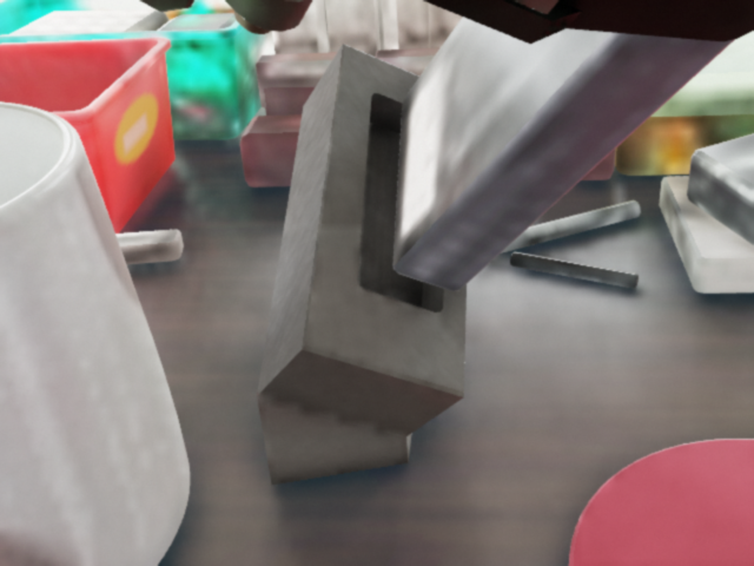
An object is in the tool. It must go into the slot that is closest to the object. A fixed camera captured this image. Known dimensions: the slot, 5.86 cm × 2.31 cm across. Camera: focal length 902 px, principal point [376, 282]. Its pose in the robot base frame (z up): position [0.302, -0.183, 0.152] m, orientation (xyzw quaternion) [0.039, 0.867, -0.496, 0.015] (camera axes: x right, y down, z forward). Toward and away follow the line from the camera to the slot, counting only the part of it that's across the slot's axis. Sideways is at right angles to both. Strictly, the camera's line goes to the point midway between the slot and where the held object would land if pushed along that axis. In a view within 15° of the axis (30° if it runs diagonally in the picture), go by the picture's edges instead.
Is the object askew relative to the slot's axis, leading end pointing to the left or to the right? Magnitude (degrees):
1° right
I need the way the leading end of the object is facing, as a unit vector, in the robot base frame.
[0.45, -0.46, -0.76]
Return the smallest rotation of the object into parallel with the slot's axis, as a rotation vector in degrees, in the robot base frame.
[0, -1, 1]
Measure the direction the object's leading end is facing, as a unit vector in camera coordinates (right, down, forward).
[-0.43, 0.46, 0.78]
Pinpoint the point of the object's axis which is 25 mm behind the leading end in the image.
[479, 133]
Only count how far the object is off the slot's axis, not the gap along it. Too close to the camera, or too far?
Too far.
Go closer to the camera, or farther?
Closer.
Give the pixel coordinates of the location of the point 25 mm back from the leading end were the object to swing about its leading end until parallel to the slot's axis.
[481, 133]
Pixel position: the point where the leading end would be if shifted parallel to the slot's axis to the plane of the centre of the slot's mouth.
[422, 198]
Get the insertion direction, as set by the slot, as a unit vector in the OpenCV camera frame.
[-0.45, 0.45, 0.77]
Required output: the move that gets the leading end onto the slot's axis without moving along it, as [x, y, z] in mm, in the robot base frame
[4.1, 1.6, 1.6]
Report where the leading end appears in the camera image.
[426, 193]
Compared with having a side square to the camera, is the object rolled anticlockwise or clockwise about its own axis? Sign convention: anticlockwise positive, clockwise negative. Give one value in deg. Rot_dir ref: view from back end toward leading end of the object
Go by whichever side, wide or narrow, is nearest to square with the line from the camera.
+29
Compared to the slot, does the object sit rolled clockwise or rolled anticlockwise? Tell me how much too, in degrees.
0°
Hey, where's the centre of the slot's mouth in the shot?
[405, 196]
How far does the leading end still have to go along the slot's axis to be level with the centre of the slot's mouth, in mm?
2.1 mm
